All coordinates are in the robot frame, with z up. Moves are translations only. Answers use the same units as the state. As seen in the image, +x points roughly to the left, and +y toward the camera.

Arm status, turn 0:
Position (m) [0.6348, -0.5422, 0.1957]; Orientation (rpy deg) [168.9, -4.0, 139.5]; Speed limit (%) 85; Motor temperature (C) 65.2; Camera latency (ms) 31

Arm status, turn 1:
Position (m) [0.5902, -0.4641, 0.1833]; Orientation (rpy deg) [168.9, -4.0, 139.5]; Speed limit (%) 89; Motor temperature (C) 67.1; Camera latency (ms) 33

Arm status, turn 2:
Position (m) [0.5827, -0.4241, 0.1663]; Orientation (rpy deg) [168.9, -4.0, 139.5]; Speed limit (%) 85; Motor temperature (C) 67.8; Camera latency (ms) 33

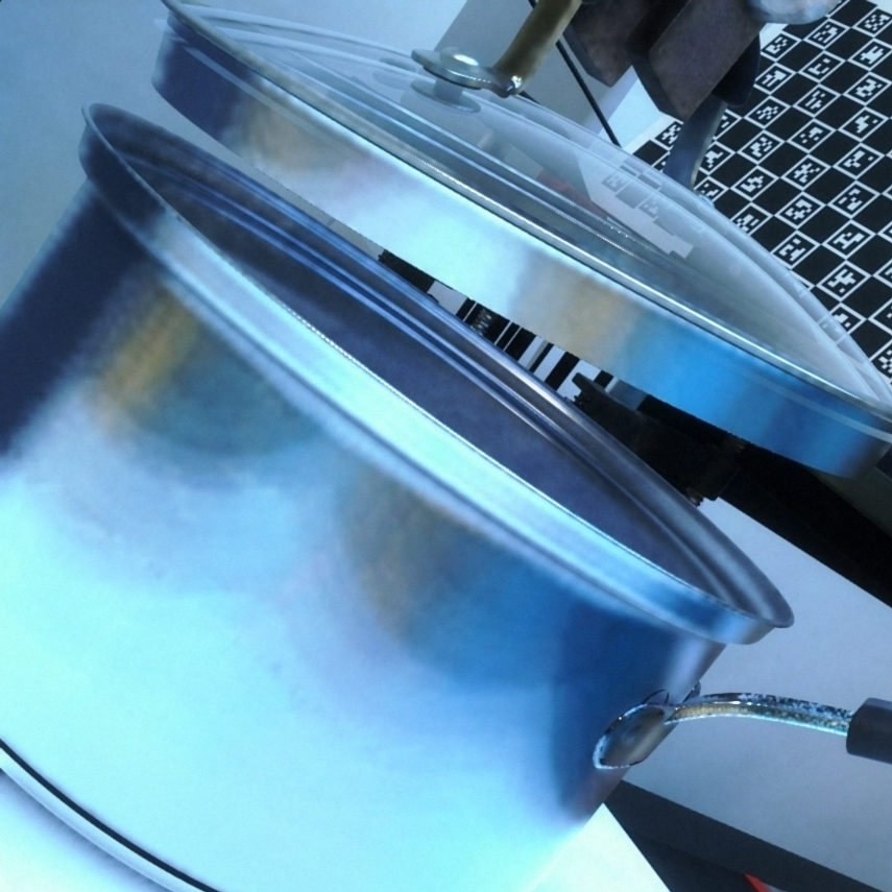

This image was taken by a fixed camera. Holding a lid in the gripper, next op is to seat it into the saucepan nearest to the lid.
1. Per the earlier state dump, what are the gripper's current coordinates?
[0.5827, -0.4241, 0.1663]
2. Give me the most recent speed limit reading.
85%
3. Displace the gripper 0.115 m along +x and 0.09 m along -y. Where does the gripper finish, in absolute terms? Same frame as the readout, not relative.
[0.6977, -0.5141, 0.1663]
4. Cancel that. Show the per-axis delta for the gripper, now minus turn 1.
[-0.0075, 0.0400, -0.0170]
